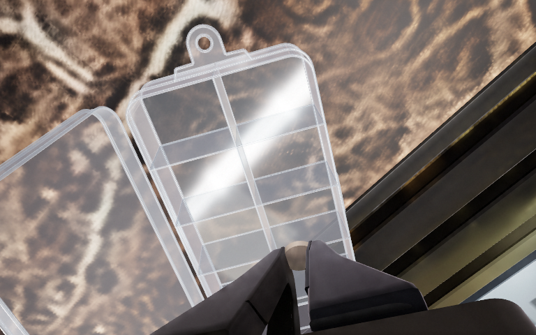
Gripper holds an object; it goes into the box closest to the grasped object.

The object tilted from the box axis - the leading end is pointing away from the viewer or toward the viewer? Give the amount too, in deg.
Toward, 2°

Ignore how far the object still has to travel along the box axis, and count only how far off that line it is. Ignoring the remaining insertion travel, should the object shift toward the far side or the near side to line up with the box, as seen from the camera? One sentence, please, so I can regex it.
It should shift toward the near side.

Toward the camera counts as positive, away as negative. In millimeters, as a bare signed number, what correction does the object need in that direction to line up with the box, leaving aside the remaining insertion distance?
5

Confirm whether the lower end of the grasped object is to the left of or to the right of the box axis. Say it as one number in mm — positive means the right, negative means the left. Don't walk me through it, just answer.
-4

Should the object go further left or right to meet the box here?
right
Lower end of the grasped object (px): (298, 251)
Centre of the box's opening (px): (304, 222)
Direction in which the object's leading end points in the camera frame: [-0.04, -0.52, 0.86]
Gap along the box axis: 10 mm
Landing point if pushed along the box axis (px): (295, 234)
